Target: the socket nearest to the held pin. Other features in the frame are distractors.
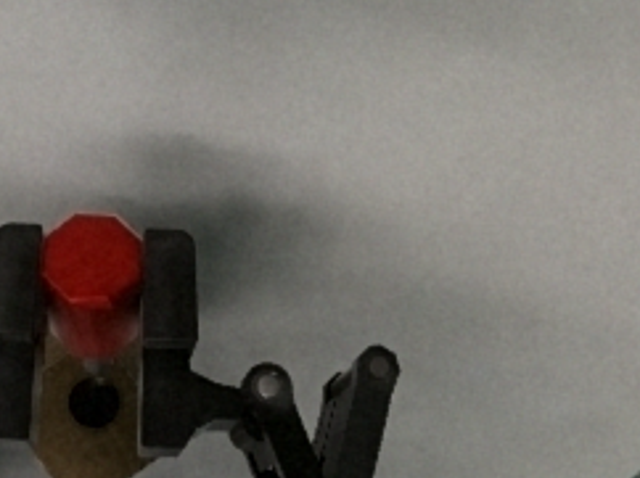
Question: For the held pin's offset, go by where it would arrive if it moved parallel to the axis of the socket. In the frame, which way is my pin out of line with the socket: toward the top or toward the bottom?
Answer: top
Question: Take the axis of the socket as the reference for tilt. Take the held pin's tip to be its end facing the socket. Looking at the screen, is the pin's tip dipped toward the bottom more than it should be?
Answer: Yes
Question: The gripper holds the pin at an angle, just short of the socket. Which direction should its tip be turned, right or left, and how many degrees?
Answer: Right, 5 degrees
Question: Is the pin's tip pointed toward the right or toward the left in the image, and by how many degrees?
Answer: Toward the left, 5°
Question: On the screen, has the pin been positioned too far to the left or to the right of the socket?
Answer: It has been positioned too far to the right.
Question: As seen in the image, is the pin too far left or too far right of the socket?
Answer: Too far right
